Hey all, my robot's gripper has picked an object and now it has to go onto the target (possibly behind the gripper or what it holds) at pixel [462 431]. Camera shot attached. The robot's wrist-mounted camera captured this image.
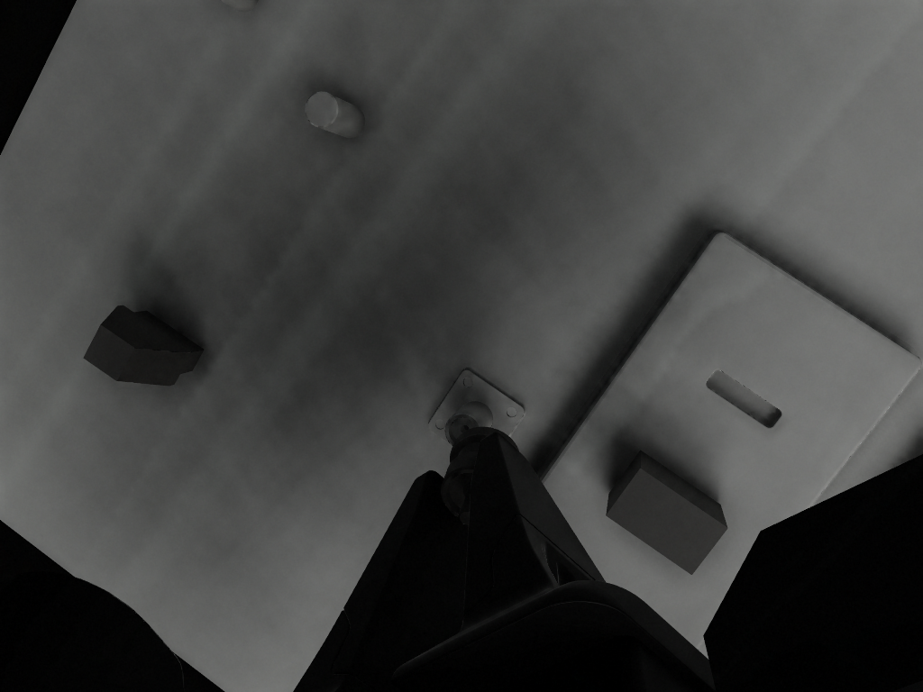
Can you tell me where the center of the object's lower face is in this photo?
(486, 455)
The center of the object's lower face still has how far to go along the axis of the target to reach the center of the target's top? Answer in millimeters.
5 mm
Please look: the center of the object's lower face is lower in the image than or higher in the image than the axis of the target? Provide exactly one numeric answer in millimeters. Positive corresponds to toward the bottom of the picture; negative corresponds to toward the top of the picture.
4
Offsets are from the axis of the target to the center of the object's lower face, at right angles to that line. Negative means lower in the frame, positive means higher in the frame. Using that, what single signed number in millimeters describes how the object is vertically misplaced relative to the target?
-4 mm
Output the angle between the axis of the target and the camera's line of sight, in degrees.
16.8 degrees
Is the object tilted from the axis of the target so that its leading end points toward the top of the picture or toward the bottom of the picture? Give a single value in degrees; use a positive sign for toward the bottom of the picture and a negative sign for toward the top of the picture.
-18.8
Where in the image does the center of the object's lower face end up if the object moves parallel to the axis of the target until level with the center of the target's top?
(490, 449)
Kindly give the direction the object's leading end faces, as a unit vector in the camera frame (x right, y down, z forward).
[0.19, -0.43, 0.88]
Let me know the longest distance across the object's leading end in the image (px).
70 px
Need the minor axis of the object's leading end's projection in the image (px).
58 px
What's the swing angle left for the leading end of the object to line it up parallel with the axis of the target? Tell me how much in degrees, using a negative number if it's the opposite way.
-0.3
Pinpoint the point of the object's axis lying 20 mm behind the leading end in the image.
(469, 511)
